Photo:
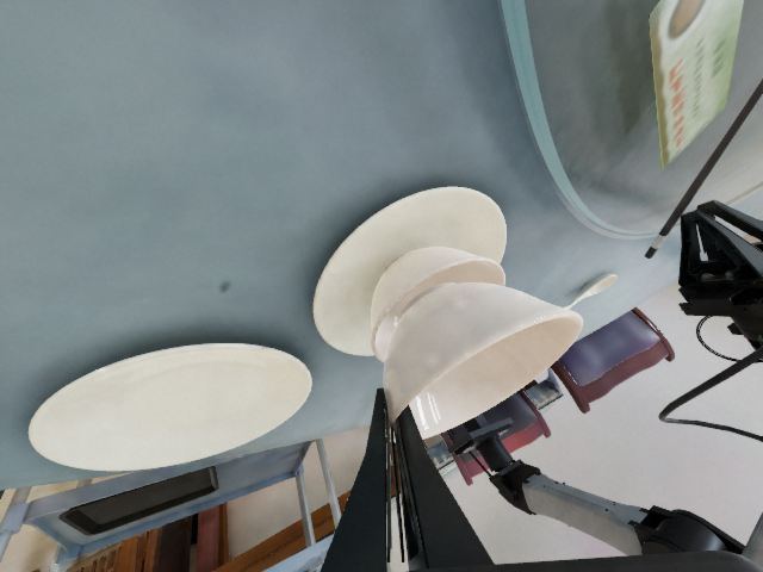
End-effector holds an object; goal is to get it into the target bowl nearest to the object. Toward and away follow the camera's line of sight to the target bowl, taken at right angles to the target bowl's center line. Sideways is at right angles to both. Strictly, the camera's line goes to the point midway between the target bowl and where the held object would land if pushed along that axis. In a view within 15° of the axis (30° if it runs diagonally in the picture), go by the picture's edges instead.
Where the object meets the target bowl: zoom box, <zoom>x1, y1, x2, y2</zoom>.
<zoom>280, 110, 580, 410</zoom>
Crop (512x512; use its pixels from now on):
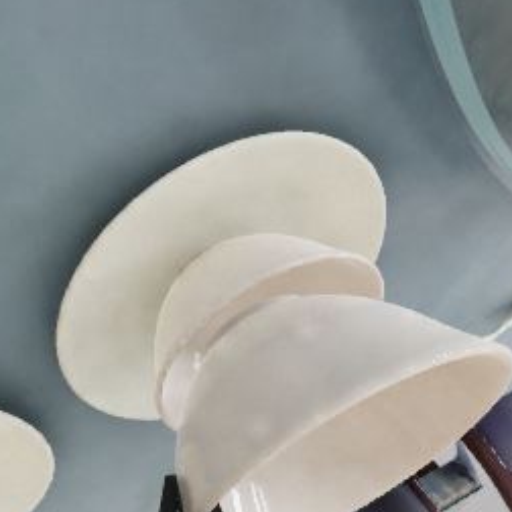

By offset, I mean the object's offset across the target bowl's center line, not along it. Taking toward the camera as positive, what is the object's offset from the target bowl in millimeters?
27.1 mm

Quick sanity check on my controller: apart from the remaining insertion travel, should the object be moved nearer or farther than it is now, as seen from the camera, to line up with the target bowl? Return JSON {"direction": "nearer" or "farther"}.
{"direction": "farther"}
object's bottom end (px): (258, 344)
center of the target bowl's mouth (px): (274, 358)
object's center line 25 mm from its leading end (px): (294, 396)
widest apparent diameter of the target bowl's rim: 248 px
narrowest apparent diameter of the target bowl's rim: 118 px
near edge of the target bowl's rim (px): (232, 300)
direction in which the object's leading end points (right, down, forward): [-0.38, -0.66, 0.65]

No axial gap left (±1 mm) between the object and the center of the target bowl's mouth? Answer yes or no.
no
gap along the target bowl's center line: 5.0 mm
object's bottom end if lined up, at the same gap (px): (281, 367)
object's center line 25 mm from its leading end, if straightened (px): (296, 396)
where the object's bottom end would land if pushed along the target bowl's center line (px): (251, 335)
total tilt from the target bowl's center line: 1.3°
